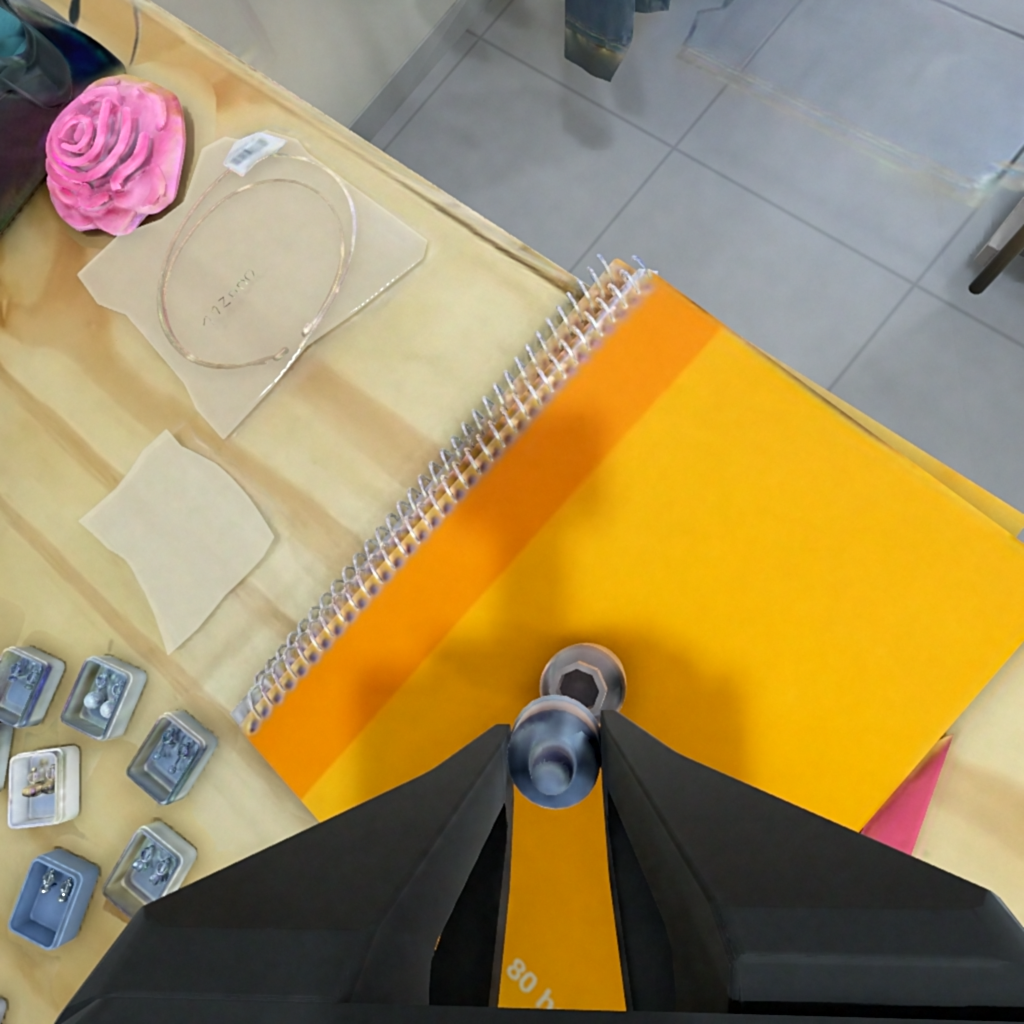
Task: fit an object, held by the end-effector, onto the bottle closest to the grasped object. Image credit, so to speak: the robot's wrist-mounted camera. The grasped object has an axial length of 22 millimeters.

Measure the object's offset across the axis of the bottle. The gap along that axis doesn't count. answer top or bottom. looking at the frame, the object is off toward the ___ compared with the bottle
bottom
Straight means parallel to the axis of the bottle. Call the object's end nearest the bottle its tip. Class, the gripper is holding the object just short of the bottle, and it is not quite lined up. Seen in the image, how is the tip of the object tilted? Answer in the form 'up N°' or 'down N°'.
up 3.6°
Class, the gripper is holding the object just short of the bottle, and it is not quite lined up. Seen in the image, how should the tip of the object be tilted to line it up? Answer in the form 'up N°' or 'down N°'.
down 3.6°
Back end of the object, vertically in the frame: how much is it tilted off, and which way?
3.6°, down
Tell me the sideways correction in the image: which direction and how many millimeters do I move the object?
Right, 1 mm
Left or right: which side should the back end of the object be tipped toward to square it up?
Left
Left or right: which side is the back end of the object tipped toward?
Right
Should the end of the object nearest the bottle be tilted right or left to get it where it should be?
right
